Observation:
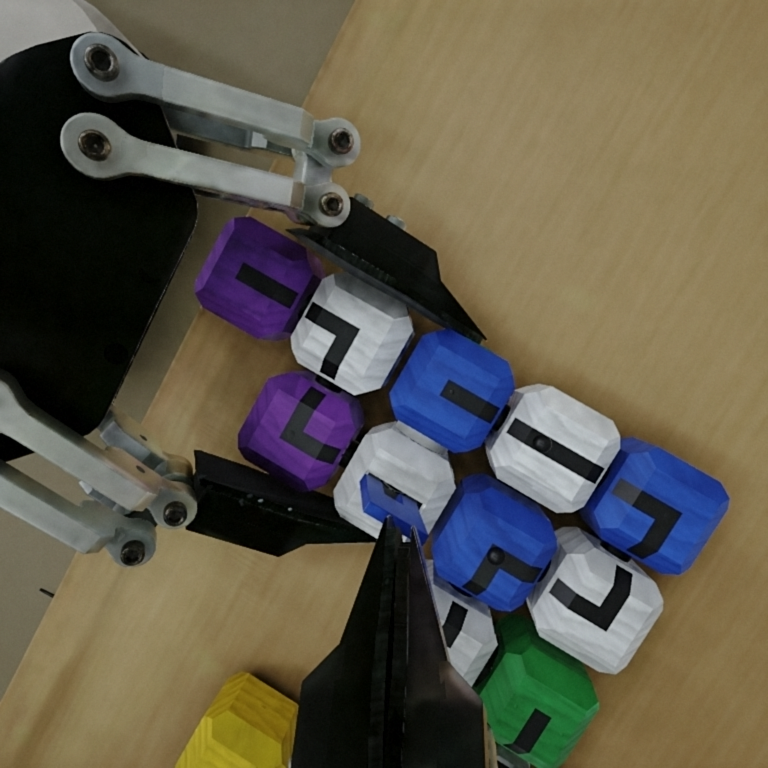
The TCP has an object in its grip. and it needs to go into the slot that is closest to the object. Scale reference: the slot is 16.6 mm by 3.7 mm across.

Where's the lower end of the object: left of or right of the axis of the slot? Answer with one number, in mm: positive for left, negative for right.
1.0
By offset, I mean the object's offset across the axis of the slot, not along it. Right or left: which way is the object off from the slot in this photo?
It's off to the left.
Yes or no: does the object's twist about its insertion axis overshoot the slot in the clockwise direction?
Yes
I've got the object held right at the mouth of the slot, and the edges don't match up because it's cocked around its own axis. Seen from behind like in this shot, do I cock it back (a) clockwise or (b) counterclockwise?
b
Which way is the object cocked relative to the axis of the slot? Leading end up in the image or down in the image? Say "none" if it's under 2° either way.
up
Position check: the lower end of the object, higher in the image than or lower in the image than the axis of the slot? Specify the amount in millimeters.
higher, 2.5 mm
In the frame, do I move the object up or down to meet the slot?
down
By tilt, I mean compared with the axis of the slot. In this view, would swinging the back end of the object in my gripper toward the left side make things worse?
No
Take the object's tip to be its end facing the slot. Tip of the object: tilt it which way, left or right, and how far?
10° to the right
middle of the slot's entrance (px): [392, 494]
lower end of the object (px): [387, 489]
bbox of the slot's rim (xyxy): [361, 472, 422, 516]
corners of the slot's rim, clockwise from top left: [368, 472], [422, 504], [415, 516], [361, 484]
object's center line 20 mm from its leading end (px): [395, 520]
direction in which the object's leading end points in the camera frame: [-0.08, -0.15, 0.98]
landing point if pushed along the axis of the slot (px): [388, 485]
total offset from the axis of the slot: 2.7 mm
